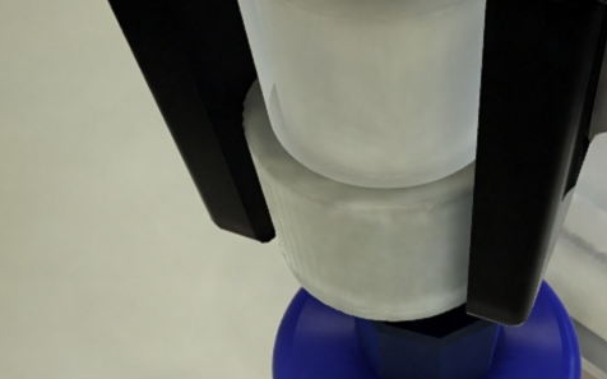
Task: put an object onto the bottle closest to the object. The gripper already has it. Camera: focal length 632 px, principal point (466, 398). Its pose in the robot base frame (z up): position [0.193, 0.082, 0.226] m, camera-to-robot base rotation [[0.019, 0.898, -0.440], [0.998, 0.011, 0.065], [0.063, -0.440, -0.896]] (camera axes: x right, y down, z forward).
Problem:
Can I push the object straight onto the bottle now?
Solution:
Not yet. Shift the object 4.4 mm right. Then push it straight on.
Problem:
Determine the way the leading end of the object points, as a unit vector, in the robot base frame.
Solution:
[0.00, 0.01, -1.00]
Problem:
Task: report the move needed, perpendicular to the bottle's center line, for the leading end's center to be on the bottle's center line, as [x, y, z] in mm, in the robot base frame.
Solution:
[0.0, 4.4, 0.0]
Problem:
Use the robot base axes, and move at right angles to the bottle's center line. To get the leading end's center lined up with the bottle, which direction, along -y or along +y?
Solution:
+y
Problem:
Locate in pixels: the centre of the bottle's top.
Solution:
(431, 277)
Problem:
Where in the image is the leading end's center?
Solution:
(395, 224)
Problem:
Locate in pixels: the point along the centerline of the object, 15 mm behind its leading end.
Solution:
(388, 120)
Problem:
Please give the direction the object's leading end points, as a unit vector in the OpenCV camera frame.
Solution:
[-0.05, 0.44, 0.90]
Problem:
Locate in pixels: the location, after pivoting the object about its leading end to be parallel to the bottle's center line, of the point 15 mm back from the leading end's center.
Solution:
(390, 121)
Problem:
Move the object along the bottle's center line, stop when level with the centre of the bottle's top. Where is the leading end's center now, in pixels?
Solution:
(398, 276)
